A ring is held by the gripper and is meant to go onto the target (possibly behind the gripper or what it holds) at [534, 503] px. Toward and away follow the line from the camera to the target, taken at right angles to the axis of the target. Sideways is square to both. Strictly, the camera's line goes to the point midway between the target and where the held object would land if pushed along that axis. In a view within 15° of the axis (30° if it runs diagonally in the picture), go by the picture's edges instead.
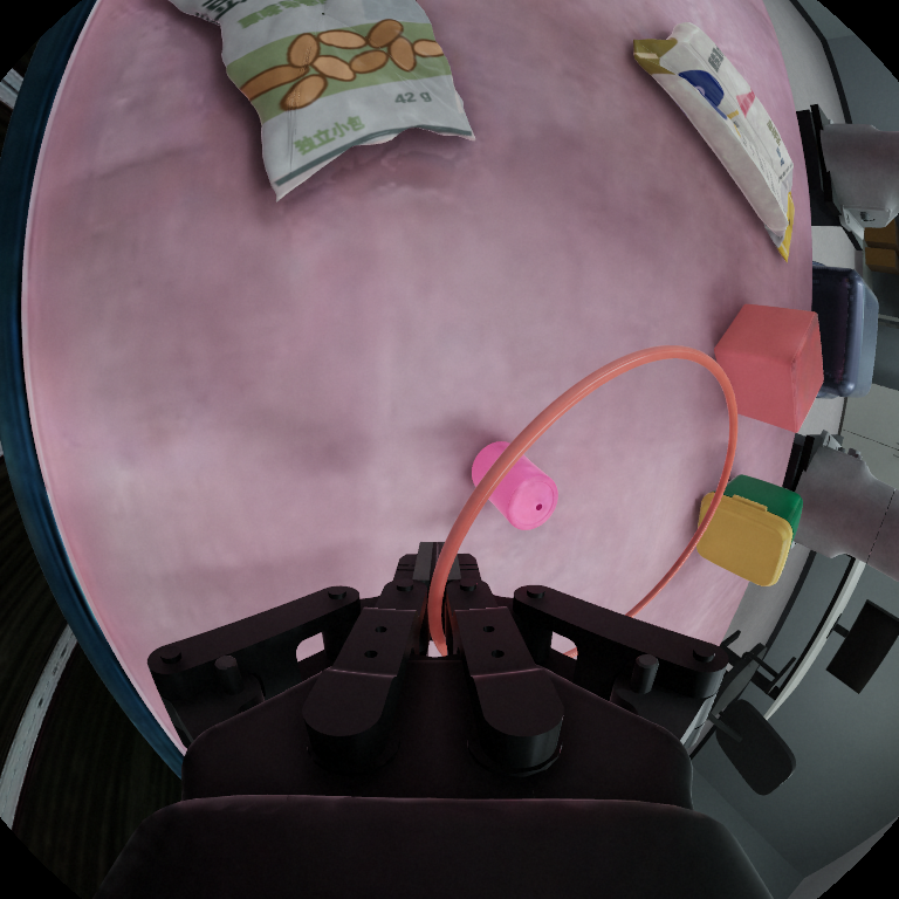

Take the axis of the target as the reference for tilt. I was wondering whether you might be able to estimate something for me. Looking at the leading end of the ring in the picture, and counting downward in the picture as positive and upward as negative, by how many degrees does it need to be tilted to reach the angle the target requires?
+6°
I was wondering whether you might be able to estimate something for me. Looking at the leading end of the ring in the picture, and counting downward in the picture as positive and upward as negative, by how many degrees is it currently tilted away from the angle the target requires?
-6°
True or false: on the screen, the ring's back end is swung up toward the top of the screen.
False
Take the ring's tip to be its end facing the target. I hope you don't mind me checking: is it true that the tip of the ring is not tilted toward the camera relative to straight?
No
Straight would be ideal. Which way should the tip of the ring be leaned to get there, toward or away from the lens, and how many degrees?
Away from the lens, 9°
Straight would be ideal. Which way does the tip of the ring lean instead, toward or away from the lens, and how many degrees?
Toward the lens, 9°
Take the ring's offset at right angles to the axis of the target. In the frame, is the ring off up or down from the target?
up
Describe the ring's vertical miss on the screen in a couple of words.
Too far up
